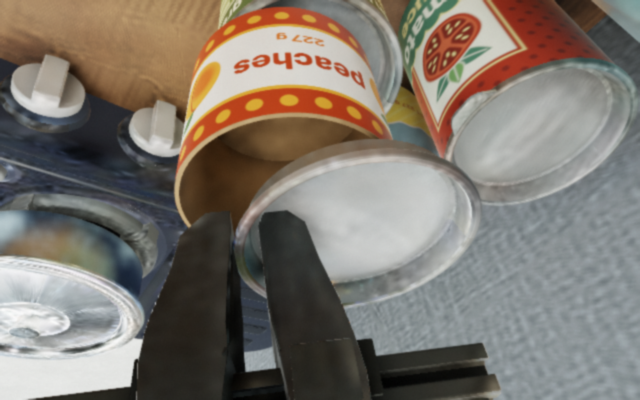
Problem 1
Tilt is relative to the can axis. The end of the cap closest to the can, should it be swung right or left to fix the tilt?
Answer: It should be swung right.
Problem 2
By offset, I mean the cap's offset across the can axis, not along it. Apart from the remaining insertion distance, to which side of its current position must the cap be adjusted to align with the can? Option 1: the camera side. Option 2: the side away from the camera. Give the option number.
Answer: 1
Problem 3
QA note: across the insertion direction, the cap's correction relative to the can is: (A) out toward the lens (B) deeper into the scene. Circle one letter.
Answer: A
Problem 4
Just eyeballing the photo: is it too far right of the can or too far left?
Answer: It's too far right.
